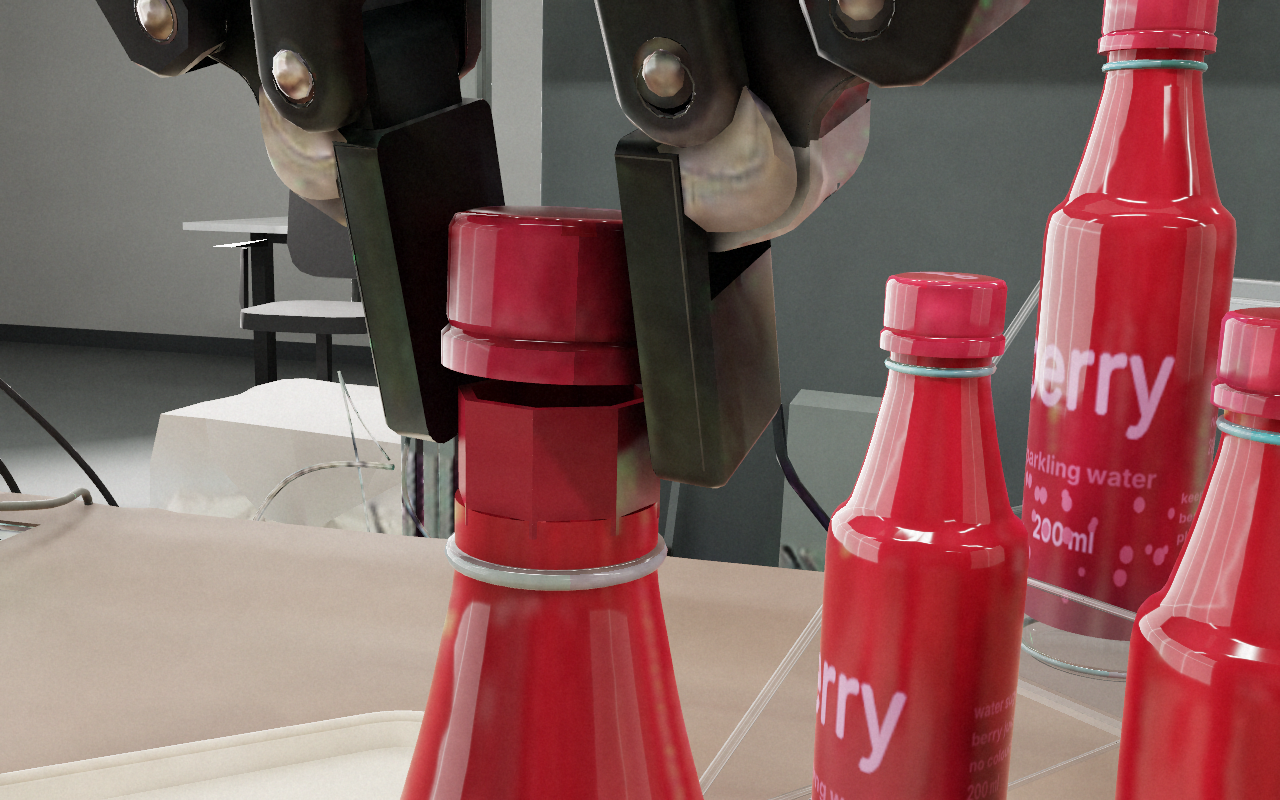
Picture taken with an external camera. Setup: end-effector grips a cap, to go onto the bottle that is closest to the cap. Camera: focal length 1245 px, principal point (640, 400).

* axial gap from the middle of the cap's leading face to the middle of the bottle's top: 2.9 mm
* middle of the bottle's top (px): (559, 391)
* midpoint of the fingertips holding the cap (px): (582, 415)
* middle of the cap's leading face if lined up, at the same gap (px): (559, 366)
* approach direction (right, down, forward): [-0.02, 0.98, 0.18]
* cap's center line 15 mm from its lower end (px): (572, 234)
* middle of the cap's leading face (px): (567, 364)
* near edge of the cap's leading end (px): (567, 385)
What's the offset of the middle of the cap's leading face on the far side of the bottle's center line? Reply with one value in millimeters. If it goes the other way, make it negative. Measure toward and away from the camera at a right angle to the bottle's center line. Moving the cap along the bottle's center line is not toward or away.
1.5
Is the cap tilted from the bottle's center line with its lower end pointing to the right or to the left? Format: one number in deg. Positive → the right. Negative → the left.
-1.3
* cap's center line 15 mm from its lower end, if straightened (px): (569, 234)
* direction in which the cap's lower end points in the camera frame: [-0.04, 0.98, 0.17]
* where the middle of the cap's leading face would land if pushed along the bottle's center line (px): (567, 389)
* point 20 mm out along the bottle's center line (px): (561, 216)
